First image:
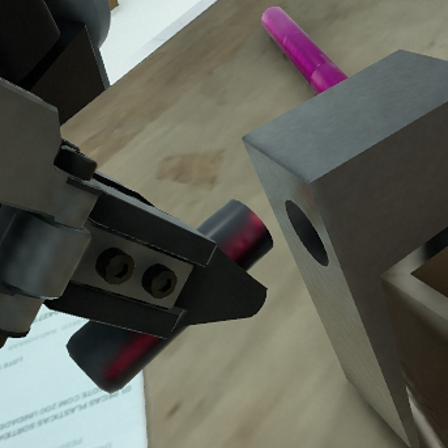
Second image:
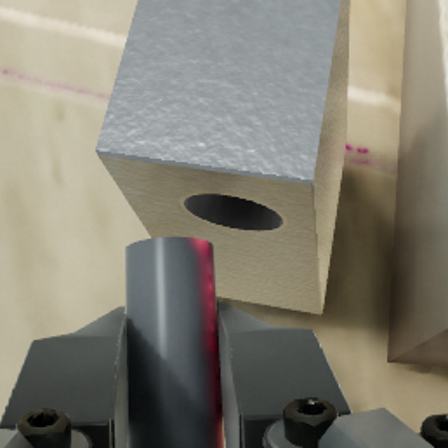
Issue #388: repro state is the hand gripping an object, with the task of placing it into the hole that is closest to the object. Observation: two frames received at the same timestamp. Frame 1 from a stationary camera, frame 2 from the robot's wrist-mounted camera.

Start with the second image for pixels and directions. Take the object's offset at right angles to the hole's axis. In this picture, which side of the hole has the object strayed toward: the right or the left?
It has strayed toward the left.
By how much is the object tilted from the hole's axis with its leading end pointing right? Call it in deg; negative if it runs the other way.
-15
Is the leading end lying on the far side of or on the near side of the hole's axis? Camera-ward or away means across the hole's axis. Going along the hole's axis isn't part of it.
near side
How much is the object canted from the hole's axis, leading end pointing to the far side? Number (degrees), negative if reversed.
-1
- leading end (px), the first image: (250, 224)
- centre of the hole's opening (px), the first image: (306, 233)
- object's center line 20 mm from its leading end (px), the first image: (188, 280)
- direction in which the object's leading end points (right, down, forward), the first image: [0.67, -0.63, 0.40]
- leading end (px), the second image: (169, 248)
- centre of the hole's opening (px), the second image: (233, 213)
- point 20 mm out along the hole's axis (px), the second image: (211, 324)
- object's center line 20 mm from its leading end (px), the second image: (173, 369)
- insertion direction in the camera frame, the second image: [0.21, -0.88, 0.42]
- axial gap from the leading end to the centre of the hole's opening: 9 mm
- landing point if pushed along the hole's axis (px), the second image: (180, 197)
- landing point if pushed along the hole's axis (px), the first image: (283, 205)
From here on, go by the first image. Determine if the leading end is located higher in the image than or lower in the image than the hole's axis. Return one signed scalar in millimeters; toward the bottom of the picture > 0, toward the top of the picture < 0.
-9
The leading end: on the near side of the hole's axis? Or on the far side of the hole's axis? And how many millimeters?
5 mm to the far side
